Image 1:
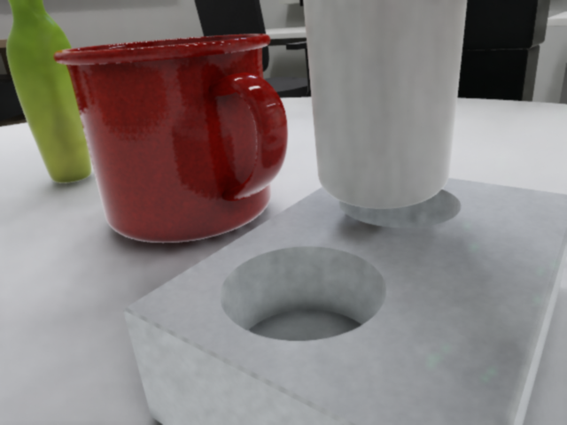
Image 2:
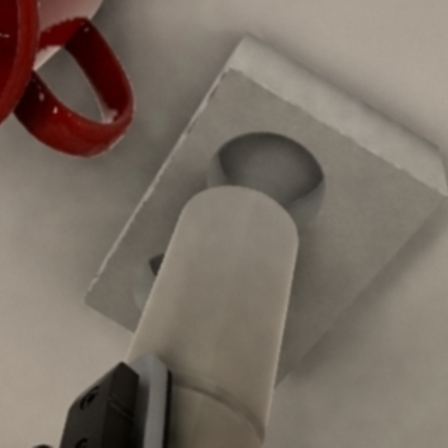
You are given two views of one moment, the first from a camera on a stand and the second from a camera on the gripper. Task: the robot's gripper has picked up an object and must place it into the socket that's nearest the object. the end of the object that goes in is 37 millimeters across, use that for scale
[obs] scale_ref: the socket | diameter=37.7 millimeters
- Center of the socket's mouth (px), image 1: (398, 202)
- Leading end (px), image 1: (381, 178)
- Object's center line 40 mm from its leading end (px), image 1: (382, 35)
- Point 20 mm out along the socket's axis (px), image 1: (400, 141)
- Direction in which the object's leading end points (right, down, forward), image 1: [0.12, 0.83, 0.54]
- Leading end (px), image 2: (239, 228)
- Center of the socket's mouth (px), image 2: (264, 185)
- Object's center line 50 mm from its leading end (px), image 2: (202, 362)
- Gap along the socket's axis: 11.6 mm
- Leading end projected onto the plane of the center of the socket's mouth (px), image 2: (244, 208)
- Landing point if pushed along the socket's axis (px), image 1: (380, 214)
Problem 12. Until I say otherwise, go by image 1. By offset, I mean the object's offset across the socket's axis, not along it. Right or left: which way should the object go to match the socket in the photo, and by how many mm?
Right, 5.1 mm
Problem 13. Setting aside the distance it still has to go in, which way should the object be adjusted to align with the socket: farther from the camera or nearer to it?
Farther
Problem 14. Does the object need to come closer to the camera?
No.
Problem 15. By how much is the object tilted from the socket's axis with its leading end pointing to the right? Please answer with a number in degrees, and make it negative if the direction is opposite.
0.8
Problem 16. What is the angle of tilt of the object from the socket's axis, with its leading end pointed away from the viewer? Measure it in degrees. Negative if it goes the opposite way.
9.5
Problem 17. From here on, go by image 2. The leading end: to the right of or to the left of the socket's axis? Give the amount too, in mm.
Left, 4.2 mm
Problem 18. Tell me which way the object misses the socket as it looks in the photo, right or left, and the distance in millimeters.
Left, 4.2 millimeters
